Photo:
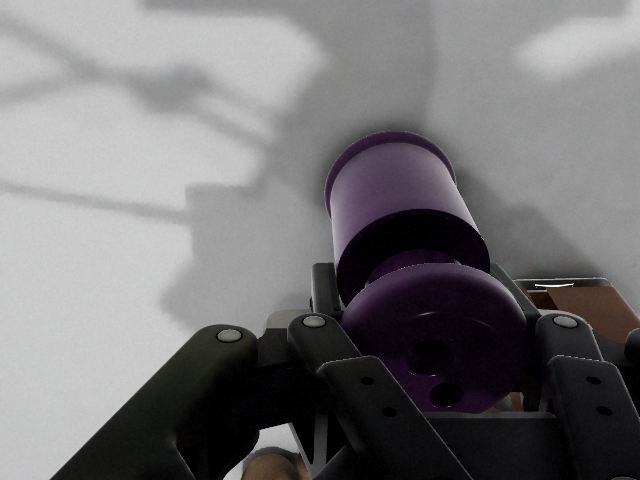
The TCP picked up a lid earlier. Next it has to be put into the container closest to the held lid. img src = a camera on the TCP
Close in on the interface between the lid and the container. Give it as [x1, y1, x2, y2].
[300, 150, 530, 380]
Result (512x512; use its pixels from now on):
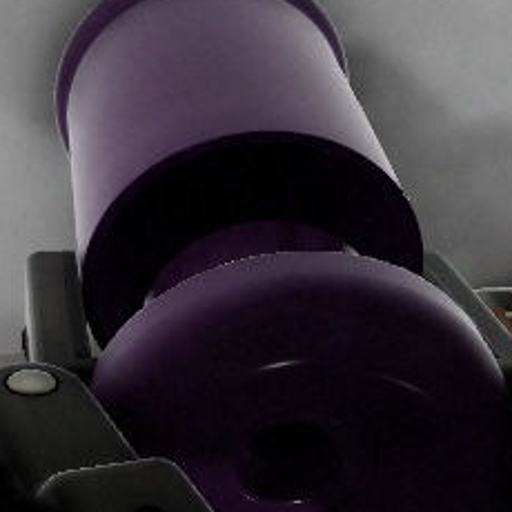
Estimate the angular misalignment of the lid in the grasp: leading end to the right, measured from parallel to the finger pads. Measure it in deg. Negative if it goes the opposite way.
0
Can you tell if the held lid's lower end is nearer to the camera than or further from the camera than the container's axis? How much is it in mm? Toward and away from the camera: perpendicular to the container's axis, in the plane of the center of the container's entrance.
further, 2.6 mm
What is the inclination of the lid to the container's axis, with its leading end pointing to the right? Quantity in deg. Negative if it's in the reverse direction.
1
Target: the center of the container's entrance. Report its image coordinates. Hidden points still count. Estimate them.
(251, 281)
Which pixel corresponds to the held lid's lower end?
(259, 319)
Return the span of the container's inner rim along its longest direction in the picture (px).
320 px
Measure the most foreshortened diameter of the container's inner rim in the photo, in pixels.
257 px
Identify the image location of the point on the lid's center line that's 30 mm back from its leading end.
(305, 498)
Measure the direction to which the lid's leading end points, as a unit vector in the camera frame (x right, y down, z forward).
[-0.02, -0.53, 0.84]
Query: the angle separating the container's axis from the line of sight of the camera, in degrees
36 deg
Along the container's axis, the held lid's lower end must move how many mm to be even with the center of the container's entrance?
4.3 mm
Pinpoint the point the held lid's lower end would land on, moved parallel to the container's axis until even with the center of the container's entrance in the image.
(253, 298)
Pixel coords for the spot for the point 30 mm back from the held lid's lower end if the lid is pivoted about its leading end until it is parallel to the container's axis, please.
(307, 494)
